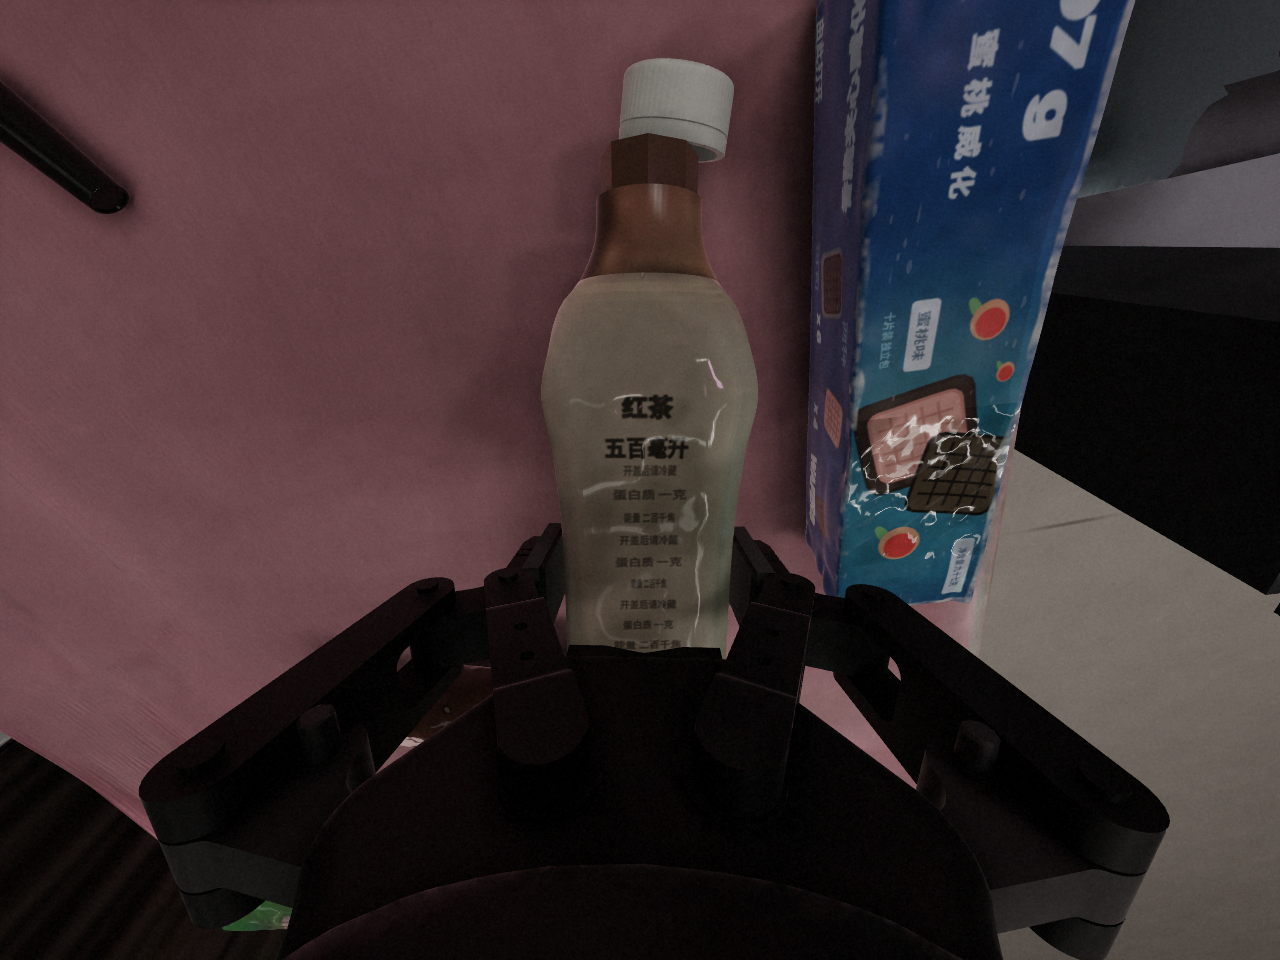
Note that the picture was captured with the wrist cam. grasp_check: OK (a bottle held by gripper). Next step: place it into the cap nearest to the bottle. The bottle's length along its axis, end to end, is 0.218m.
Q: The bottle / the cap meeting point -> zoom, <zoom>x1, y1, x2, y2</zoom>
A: <zoom>410, 10, 840, 440</zoom>
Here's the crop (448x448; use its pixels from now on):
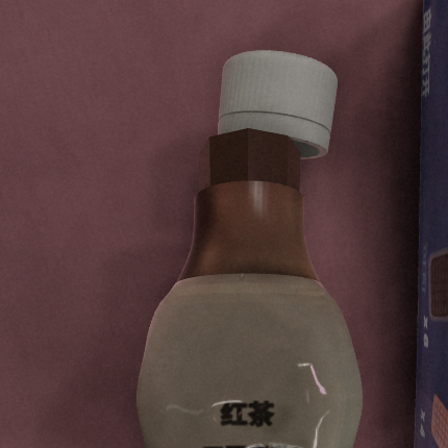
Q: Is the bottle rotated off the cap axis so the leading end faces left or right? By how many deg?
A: 6 degrees left
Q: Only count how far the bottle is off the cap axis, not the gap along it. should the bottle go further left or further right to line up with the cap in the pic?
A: further right
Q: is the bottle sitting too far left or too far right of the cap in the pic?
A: too far left
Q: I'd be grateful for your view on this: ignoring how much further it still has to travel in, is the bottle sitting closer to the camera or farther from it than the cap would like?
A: closer
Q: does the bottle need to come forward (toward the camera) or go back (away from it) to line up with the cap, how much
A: back, 17 mm
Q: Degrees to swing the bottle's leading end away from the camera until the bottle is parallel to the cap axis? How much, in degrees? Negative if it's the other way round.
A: -12
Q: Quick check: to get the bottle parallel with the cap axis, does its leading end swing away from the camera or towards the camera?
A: towards
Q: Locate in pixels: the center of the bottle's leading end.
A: (249, 153)
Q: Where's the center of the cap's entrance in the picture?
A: (272, 147)
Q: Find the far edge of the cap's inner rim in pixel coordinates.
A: (270, 156)
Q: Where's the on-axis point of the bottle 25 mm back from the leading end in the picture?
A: (248, 262)
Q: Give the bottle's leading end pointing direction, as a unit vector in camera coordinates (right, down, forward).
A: [0.00, -0.96, -0.28]
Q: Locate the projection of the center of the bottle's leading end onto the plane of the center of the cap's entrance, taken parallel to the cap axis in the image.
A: (251, 130)
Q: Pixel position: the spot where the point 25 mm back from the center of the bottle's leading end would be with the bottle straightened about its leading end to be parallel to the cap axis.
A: (239, 263)
